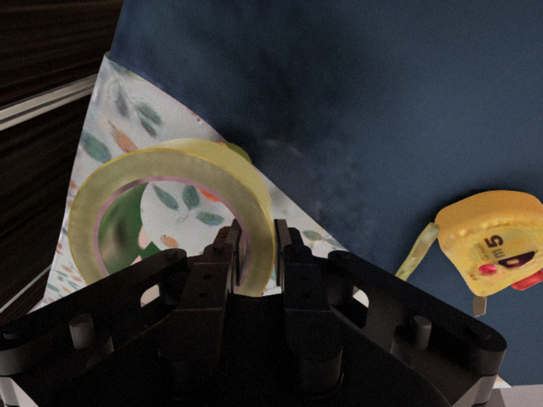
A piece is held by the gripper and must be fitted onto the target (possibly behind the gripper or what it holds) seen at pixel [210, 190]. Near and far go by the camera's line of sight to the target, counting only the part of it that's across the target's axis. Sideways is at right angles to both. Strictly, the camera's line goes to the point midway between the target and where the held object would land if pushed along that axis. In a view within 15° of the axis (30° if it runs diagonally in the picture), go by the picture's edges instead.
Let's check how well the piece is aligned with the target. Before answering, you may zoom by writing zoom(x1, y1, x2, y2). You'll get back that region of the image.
zoom(90, 80, 300, 290)
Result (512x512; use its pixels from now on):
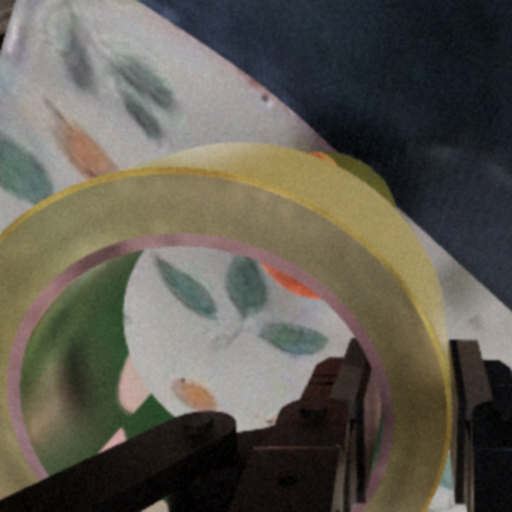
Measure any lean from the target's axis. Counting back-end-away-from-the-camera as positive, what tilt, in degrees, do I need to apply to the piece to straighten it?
26 degrees
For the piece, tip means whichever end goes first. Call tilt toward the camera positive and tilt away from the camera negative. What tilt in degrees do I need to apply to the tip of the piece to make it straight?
+26°
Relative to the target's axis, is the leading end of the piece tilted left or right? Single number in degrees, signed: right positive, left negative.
-1
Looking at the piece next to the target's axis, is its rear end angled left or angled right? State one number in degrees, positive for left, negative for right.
-1
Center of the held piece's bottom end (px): x=260, y=334
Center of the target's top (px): x=295, y=269
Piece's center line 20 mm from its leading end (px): x=240, y=364
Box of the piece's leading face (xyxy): [69, 142, 447, 492]
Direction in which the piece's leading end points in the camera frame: [-0.02, -0.33, 0.94]
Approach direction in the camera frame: [0.26, -0.62, 0.74]
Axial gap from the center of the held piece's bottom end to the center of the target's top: 28 mm
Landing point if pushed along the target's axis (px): x=301, y=274
